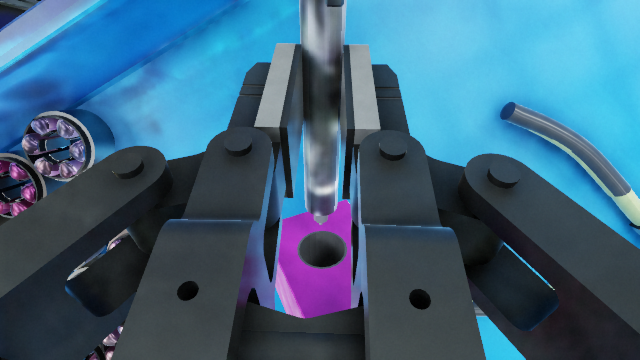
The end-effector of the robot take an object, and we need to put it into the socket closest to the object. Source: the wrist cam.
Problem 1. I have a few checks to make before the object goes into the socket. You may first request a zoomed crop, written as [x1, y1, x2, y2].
[240, 160, 400, 320]
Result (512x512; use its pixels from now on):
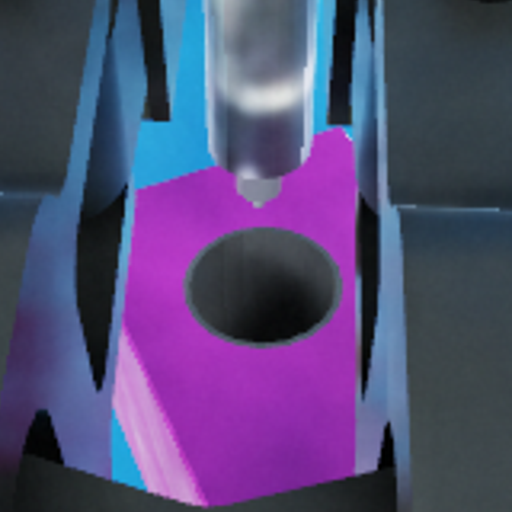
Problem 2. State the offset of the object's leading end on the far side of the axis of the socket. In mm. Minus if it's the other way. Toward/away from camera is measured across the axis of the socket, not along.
7.8
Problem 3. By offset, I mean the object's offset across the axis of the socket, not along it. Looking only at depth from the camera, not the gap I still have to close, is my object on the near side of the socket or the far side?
It's on the far side.
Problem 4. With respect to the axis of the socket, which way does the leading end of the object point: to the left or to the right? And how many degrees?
left, 1 deg
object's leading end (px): [258, 206]
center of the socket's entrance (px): [263, 284]
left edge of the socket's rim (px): [189, 285]
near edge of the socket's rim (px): [263, 343]
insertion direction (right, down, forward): [0.01, 0.79, 0.61]
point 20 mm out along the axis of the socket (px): [261, 156]
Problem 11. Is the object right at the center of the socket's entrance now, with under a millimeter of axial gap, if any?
no
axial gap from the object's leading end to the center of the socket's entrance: 5.0 mm
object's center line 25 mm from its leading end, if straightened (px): [256, 37]
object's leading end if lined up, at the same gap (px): [262, 254]
